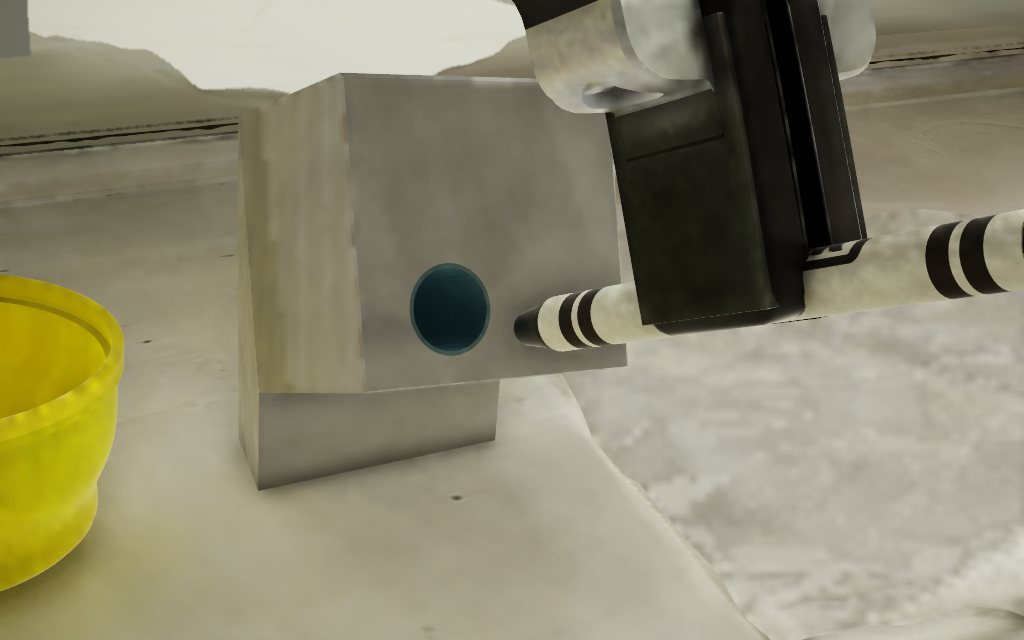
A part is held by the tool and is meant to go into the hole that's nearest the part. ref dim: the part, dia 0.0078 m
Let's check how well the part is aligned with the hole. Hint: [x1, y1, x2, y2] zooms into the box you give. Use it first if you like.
[350, 170, 700, 520]
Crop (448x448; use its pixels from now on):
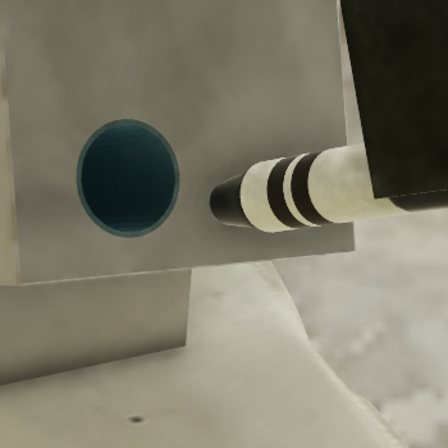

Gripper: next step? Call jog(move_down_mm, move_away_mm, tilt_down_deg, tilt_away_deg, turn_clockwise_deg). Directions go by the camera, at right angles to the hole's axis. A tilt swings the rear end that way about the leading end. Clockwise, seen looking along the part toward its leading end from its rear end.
jog(-3.8, -5.9, 3, -4, 0)

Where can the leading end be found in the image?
(222, 204)

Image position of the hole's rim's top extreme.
(124, 124)

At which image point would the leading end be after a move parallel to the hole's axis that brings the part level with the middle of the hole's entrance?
(174, 207)

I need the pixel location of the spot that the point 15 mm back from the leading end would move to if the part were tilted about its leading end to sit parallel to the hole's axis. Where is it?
(297, 199)

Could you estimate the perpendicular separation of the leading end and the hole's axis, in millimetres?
7.0
